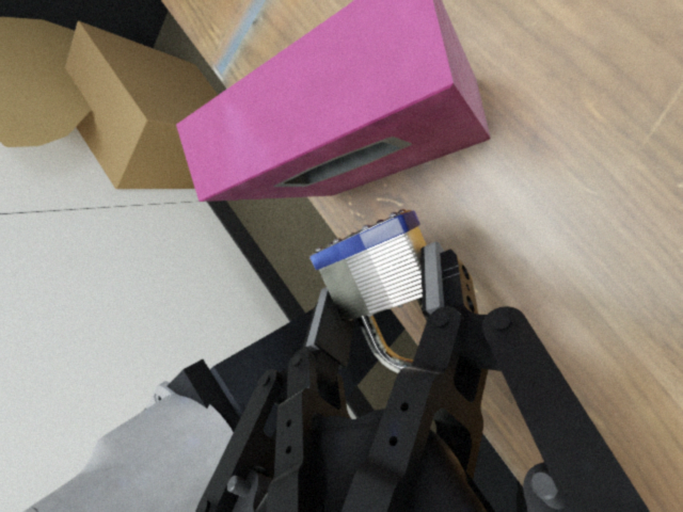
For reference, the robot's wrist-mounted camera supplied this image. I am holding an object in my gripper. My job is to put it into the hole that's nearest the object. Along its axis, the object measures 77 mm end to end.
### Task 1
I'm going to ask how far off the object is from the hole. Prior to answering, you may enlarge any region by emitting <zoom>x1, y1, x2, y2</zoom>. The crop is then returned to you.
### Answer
<zoom>190, 90, 490, 390</zoom>
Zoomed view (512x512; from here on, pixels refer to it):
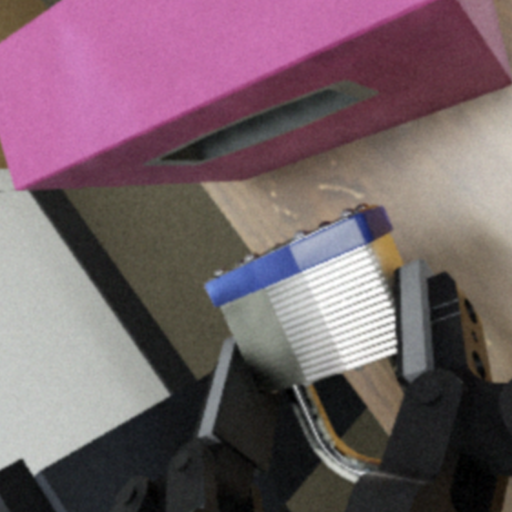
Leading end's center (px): (287, 237)
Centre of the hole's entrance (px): (256, 130)
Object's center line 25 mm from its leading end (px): (323, 318)
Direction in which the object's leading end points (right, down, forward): [-0.41, -0.91, -0.02]
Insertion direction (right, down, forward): [-0.26, -0.96, -0.05]
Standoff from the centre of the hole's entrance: 32 mm
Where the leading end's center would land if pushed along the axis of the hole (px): (256, 126)
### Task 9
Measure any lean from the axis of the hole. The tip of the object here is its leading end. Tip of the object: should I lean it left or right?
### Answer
Right.
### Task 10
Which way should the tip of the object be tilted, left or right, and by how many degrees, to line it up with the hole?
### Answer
Right, 9 degrees
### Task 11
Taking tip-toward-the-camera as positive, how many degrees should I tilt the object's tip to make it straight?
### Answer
2 degrees
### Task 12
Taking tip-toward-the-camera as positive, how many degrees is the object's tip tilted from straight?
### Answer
-2 degrees
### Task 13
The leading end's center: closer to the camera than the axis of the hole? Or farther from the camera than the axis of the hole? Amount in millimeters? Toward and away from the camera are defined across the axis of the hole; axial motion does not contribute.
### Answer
Hard to tell from this view: somewhere between 7 mm closer and 4 mm farther. A closer look or another angle would help.
